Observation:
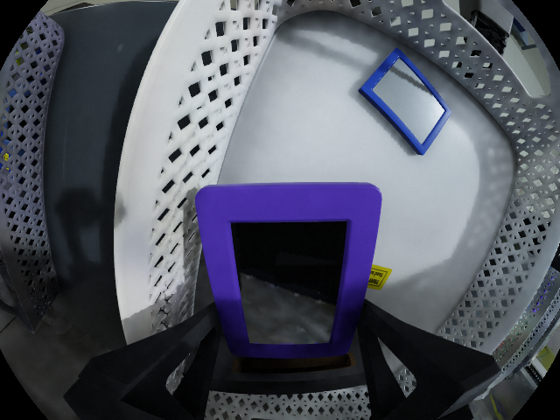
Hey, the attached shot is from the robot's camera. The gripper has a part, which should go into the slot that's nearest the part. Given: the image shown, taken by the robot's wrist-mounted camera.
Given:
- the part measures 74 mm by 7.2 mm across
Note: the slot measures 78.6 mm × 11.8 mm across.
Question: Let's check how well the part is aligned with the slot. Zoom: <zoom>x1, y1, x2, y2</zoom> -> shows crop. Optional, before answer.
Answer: <zoom>160, 110, 470, 420</zoom>
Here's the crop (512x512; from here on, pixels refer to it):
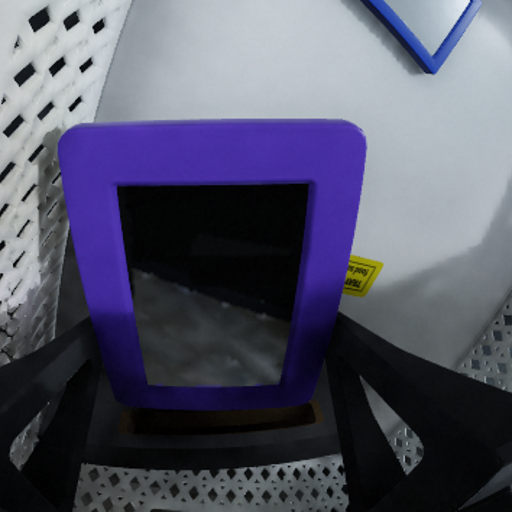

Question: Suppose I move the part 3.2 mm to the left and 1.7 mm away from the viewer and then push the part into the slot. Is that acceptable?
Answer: No. That move goes the wrong way. Roll the part 2° anticlockwise, as seen from its rear end. Move the part 3.2 mm to the right and 1.7 mm away from the viewer. Then slide it straight in.

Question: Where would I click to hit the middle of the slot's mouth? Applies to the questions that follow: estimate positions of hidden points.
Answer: (221, 422)

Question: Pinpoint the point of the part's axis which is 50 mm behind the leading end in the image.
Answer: (213, 312)

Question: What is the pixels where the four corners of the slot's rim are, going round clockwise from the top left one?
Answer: (129, 411), (311, 401), (317, 422), (126, 433)

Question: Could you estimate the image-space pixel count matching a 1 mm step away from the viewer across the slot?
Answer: 1.9

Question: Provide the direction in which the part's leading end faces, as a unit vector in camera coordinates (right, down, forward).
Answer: [0.03, 0.95, 0.32]

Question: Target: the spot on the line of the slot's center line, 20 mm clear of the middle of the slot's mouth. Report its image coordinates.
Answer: (221, 396)

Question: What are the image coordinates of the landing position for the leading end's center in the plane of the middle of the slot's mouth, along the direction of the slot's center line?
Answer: (214, 425)
